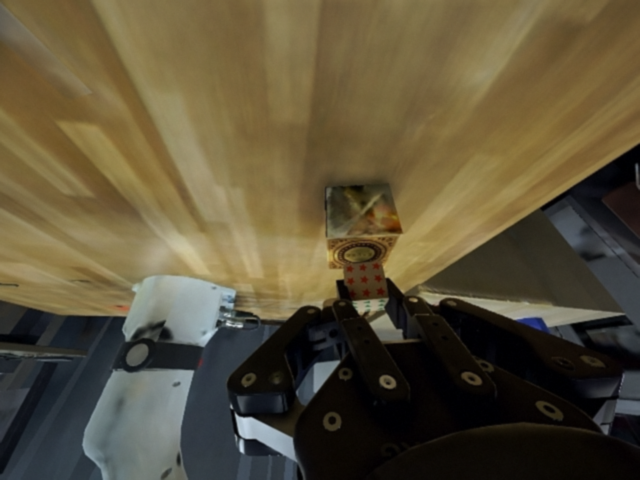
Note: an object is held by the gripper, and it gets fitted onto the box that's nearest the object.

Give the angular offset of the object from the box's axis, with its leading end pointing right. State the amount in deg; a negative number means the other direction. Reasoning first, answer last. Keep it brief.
Leading end at x=362, y=270
30 mm back along its center line: x=367, y=306
If it were straight, that would be at x=367, y=306
The difference has a component of 0.5 px right
At about 1.34 px/mm, that's 0.5 / 1.34 = 0.4 mm
Its back end leans asin(0.4 / 30) = 1° that way, so its leading end points left
=> -1
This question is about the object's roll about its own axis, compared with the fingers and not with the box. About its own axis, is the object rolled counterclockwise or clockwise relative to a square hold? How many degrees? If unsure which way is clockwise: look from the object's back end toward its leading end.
counterclockwise, 8°
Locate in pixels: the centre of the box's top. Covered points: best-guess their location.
x=359, y=254
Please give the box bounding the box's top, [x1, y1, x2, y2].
[325, 234, 401, 270]
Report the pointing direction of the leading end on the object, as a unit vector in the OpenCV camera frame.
[-0.02, -0.82, 0.57]
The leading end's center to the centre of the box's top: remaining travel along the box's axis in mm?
15.2 mm
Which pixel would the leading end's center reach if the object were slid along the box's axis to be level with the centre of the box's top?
x=360, y=254
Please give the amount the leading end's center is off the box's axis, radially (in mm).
0.8 mm
